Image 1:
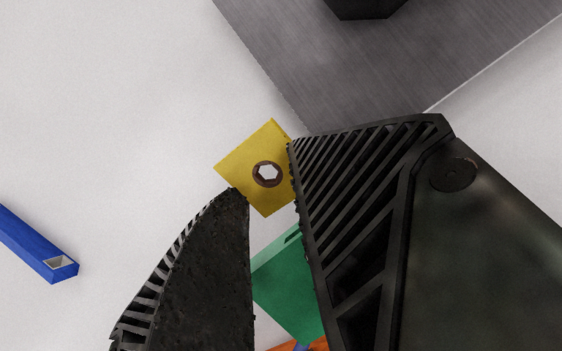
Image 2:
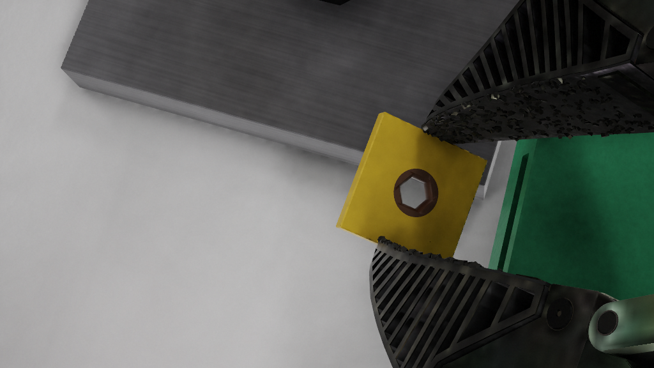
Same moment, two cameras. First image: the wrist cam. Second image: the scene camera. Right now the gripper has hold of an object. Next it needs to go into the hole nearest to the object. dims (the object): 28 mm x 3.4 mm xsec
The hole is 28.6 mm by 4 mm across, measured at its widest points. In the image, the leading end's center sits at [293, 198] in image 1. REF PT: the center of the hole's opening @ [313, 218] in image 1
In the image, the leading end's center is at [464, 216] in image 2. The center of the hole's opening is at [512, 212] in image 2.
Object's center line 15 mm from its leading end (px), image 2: [409, 191]
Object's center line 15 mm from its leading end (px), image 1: [266, 170]
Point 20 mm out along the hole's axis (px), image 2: [430, 187]
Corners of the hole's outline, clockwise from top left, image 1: [285, 238], [345, 191], [346, 196], [283, 244]
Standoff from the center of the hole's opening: 8.8 mm
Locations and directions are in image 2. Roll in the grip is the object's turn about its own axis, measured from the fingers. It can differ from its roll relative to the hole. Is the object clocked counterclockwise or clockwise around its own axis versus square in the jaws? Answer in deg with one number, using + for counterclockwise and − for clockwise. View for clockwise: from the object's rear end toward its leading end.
-1
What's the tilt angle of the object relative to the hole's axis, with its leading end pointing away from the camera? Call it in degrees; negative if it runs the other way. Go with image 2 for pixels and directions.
8
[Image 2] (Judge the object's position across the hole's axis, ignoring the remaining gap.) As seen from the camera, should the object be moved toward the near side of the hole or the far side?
near
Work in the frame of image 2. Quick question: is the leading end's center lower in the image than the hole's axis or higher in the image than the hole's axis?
Lower
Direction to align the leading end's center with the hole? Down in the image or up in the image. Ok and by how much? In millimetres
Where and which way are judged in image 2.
4.0 mm up
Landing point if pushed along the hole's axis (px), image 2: [500, 227]
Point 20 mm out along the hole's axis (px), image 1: [274, 178]
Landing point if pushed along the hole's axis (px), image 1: [309, 214]
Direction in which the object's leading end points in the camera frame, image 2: [0.88, 0.39, 0.28]
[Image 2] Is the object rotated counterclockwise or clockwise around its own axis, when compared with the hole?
Clockwise
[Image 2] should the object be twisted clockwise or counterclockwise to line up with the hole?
counterclockwise
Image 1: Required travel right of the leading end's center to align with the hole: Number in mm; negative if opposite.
0.2
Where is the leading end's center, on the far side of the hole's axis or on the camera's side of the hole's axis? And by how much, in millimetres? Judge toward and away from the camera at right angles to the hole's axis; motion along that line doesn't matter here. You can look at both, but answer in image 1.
6.8 mm to the far side
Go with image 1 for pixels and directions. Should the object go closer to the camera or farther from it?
Closer
